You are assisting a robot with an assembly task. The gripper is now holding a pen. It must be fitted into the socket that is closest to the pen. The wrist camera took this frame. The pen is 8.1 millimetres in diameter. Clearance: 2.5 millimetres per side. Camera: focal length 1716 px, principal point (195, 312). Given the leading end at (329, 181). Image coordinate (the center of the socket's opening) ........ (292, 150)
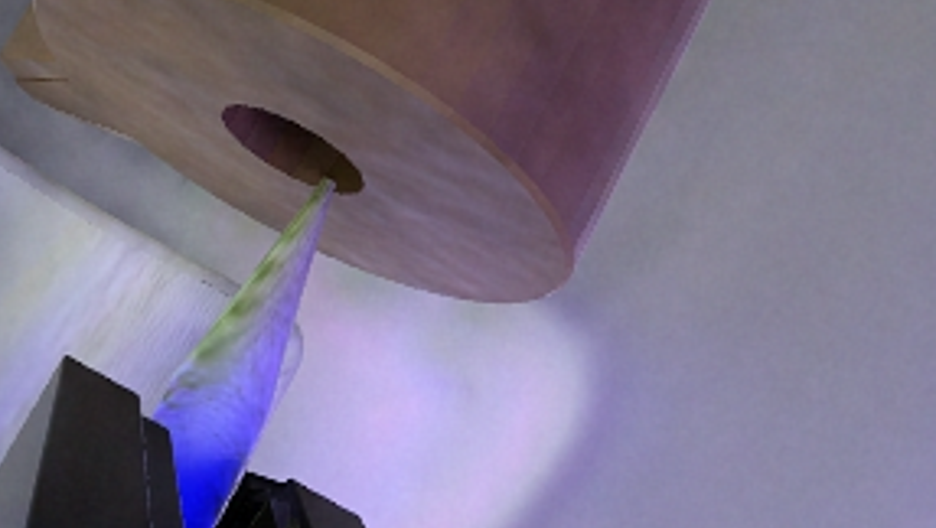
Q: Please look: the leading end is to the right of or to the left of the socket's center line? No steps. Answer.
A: Right

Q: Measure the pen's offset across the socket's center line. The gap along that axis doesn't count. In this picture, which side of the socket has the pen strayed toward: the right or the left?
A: It has strayed toward the right.

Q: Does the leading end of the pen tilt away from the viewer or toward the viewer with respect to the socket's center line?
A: Away

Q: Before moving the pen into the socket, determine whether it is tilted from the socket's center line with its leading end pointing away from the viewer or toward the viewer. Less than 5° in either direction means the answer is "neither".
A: neither

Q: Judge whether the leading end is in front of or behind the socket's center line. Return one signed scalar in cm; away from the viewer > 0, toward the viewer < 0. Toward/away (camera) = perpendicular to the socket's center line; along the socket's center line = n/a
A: -0.04
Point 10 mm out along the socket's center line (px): (234, 253)
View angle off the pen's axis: 69°
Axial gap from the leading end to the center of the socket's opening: 0.09 cm
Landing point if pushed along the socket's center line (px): (334, 171)
